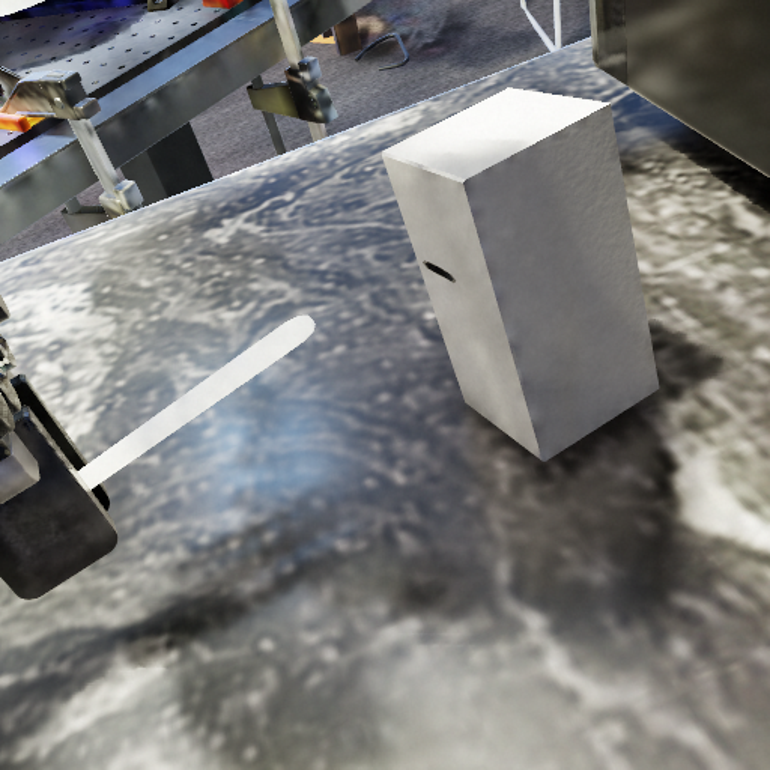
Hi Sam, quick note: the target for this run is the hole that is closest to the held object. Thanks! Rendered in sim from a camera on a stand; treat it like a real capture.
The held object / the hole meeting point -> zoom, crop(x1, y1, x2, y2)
crop(30, 60, 490, 520)
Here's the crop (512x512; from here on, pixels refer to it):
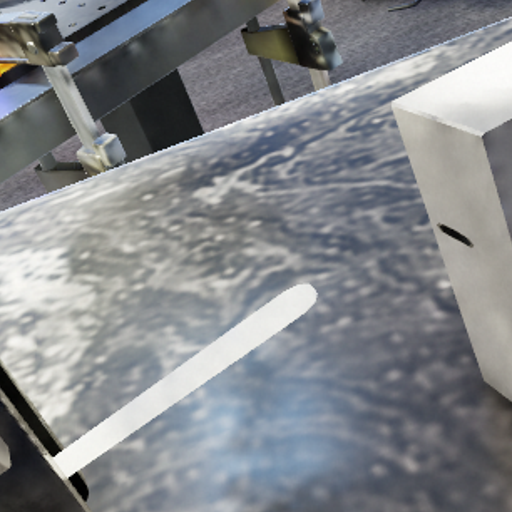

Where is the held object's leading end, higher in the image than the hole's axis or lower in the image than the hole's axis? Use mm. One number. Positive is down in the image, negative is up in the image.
-4

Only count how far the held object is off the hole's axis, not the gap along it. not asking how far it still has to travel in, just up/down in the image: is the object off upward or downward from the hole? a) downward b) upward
b

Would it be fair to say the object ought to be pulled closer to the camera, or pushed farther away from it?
pulled

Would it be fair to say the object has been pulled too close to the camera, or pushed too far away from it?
pushed

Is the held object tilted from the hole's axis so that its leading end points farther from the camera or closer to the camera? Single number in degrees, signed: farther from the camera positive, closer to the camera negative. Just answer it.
-3

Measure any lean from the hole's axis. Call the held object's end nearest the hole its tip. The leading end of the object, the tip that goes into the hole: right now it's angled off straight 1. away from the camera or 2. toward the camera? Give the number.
2

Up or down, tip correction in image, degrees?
Down 7°

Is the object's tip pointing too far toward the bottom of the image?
No
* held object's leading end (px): [312, 287]
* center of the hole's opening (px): [454, 234]
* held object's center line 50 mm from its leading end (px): [107, 436]
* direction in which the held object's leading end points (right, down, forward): [0.79, -0.59, 0.16]
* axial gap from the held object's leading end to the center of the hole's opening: 31 mm
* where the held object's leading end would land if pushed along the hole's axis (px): [439, 218]
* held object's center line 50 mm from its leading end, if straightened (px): [88, 410]
